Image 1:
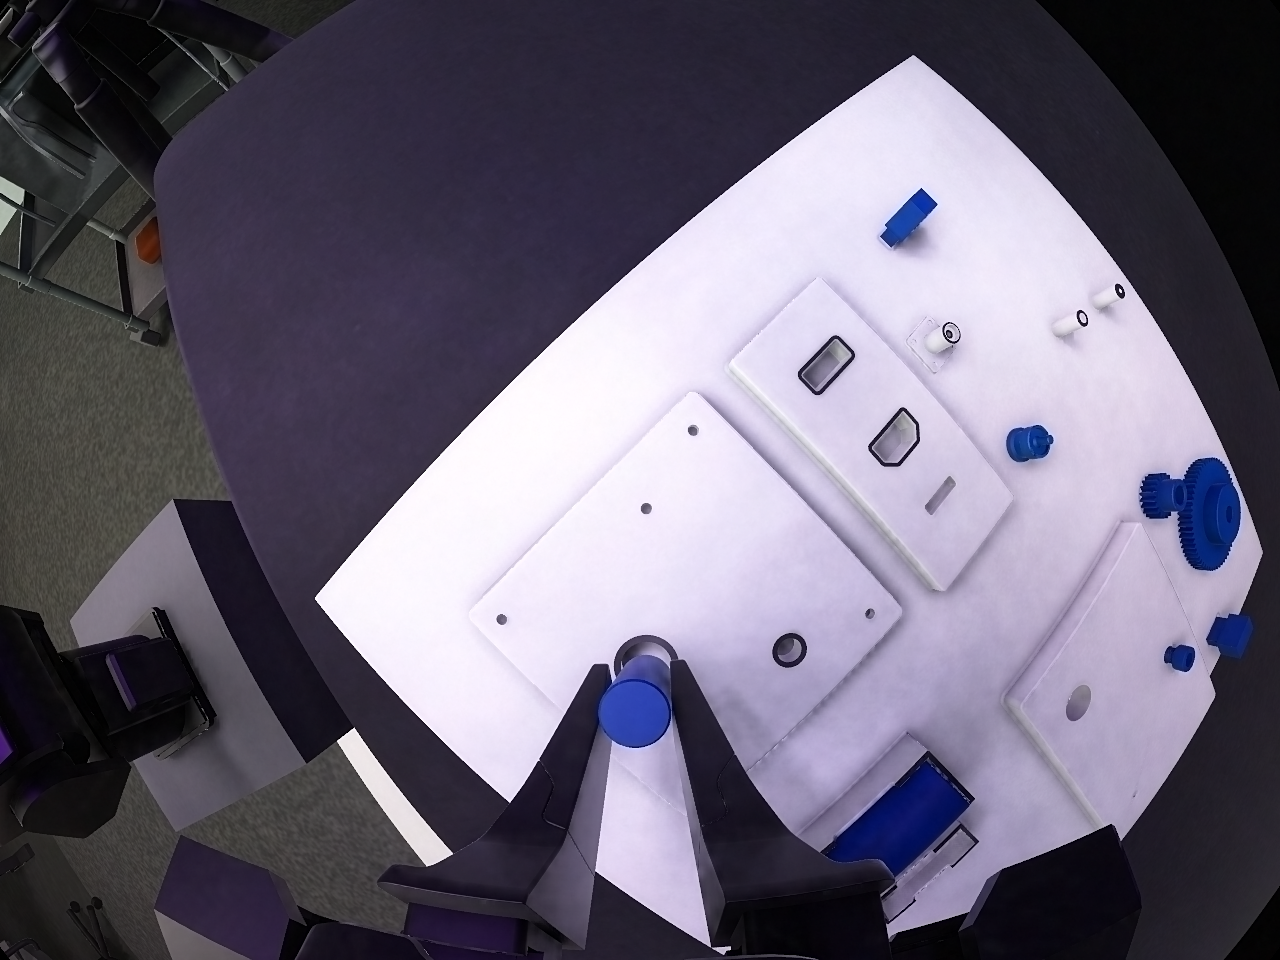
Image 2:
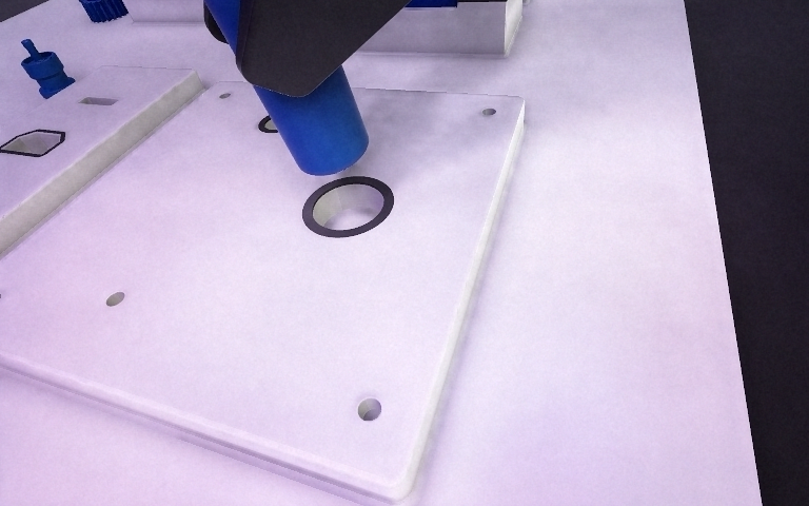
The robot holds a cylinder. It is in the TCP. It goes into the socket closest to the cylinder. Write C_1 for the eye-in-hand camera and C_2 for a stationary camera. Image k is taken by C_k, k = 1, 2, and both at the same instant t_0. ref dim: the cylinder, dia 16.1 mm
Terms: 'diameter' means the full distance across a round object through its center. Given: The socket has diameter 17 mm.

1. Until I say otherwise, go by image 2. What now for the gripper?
Tilt the cylinder's tail end 8° right and 6° away from the camera, pivoting on its leading end. Then slide it straight in.
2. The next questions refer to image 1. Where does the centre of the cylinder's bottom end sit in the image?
[646, 680]
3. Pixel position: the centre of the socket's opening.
[646, 666]
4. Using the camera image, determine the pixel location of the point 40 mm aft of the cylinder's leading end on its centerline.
[637, 706]
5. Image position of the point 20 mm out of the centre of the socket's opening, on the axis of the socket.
[647, 684]
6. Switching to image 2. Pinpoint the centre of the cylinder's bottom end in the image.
[332, 149]
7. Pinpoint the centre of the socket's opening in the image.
[347, 204]
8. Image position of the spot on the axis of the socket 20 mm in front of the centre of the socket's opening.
[327, 130]
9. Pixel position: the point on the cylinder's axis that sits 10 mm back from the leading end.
[314, 110]
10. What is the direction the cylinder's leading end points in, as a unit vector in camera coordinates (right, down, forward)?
[0.23, 0.57, 0.79]
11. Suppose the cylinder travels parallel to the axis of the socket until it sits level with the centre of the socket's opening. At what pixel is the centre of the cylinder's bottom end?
[348, 205]
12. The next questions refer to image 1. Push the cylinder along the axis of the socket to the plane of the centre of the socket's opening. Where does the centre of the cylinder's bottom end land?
[645, 666]
